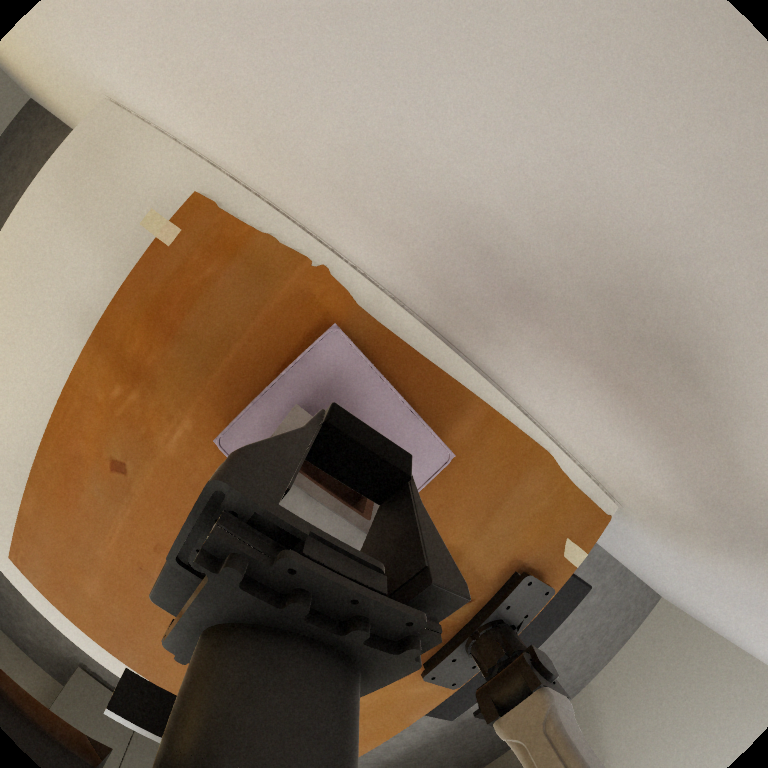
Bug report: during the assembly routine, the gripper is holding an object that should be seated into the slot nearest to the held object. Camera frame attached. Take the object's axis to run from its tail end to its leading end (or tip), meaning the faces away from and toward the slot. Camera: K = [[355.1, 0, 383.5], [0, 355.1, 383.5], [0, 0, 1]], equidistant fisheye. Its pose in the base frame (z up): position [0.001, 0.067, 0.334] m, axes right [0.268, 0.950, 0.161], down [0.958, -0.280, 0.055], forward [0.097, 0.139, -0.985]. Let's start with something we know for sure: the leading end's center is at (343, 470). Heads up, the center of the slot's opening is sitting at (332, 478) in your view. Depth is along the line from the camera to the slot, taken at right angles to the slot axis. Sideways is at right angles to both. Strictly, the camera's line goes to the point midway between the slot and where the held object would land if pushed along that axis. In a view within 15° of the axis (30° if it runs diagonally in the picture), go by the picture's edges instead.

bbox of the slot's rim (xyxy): [291, 443, 368, 514]
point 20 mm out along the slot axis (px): (351, 459)
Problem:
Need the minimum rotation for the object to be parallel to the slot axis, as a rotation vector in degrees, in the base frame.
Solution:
[-3, -1, -1]
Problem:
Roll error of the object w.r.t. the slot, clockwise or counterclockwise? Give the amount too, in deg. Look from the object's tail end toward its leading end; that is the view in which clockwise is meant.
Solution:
4° counterclockwise
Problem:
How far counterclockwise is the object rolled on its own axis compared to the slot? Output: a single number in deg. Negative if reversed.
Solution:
4
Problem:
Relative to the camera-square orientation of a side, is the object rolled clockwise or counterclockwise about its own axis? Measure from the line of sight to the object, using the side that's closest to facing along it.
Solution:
counterclockwise
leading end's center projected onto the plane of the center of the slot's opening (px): (315, 497)
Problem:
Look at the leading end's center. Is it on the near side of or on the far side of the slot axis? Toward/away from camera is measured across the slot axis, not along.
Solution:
near side
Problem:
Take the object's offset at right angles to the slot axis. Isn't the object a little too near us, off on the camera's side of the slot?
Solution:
Yes
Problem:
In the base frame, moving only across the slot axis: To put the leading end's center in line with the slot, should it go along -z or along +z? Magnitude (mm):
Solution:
21.1 mm -z
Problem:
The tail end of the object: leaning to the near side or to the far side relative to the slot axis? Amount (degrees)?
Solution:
3° to the near side
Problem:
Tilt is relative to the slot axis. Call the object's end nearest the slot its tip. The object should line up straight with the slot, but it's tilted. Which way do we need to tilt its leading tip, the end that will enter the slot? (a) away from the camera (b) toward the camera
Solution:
b
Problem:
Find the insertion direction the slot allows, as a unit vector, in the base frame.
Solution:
[0.53, -0.74, -0.41]
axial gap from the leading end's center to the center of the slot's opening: 27.1 mm
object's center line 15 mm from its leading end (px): (359, 453)
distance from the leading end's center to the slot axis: 23.8 mm
